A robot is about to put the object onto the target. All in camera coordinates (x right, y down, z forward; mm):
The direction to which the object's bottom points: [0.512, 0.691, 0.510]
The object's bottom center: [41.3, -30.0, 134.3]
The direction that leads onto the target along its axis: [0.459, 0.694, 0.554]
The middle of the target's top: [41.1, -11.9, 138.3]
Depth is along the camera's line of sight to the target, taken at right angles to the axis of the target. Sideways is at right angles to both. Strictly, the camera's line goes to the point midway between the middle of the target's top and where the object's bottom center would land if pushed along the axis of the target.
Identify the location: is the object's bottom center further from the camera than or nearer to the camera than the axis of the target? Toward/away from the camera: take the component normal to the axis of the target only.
further
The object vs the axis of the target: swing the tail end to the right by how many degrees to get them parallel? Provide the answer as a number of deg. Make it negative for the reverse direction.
4
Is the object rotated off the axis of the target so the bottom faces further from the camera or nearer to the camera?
nearer
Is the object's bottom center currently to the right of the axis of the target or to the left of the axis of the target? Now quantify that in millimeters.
right, 7.6 mm
